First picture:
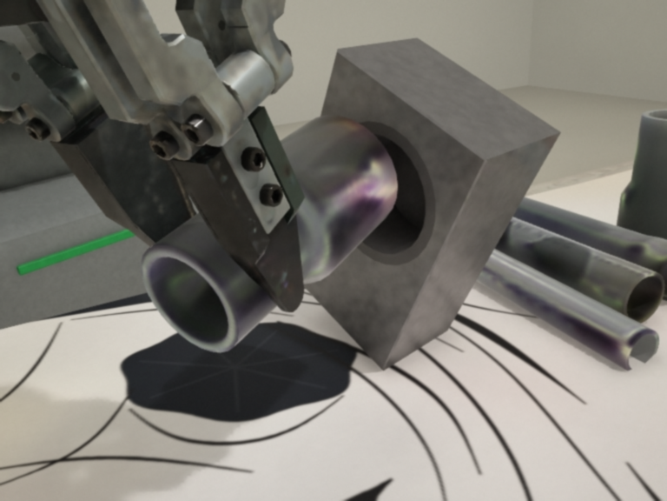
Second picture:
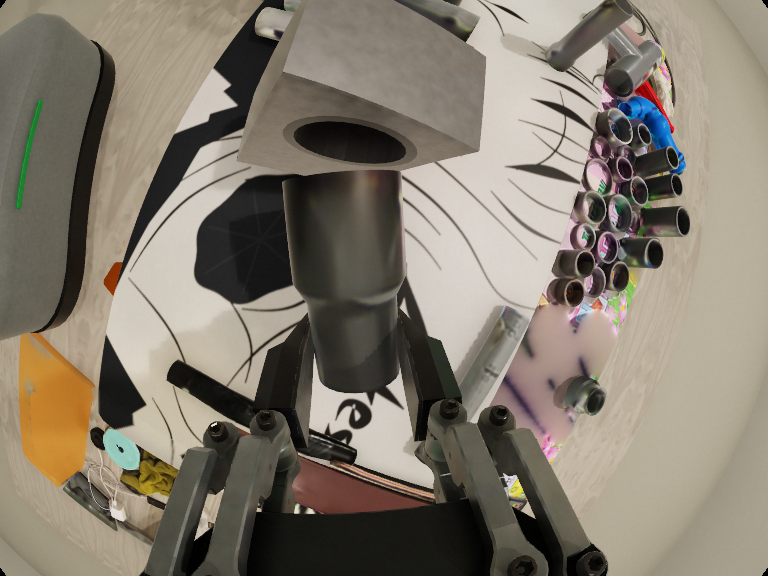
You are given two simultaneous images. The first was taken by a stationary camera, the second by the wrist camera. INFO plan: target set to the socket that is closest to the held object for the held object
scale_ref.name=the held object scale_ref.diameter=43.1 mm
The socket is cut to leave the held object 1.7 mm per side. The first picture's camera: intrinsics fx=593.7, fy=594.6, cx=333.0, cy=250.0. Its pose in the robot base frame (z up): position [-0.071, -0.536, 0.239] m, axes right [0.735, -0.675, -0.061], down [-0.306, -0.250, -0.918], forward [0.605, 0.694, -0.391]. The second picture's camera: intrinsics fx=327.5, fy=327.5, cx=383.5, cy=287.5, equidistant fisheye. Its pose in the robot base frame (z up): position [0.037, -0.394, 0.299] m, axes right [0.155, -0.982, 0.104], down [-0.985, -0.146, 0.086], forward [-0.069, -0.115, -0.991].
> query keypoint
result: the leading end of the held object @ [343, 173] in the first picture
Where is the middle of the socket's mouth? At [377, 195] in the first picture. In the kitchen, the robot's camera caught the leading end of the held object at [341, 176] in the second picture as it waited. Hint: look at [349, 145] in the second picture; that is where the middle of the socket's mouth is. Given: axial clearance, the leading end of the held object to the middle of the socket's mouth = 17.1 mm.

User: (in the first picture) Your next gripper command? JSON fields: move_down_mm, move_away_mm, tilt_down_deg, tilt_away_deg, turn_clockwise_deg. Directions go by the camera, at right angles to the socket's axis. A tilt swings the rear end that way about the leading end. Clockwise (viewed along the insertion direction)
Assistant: {"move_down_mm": 11.5, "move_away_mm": 5.0, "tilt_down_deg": -15, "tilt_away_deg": 9, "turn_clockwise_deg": 0}
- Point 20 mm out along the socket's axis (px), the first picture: [338, 209]
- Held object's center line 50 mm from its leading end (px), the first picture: [254, 245]
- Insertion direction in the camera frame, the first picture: [0.74, -0.31, 0.61]
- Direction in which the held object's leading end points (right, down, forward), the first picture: [0.53, -0.51, 0.67]
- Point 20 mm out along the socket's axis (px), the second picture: [340, 191]
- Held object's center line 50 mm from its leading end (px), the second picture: [352, 308]
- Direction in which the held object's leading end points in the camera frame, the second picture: [-0.06, -0.96, -0.27]
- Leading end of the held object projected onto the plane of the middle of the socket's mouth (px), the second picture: [349, 134]
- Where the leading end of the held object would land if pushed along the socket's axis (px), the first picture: [376, 163]
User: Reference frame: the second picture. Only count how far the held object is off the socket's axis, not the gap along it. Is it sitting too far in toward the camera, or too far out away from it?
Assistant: Too far in toward the camera
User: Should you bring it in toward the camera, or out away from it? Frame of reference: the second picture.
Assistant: Out away from it
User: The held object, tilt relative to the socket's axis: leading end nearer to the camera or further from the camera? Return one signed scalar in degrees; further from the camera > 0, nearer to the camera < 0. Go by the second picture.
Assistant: -9
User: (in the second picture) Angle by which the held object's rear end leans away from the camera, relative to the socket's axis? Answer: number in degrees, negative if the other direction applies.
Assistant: 9
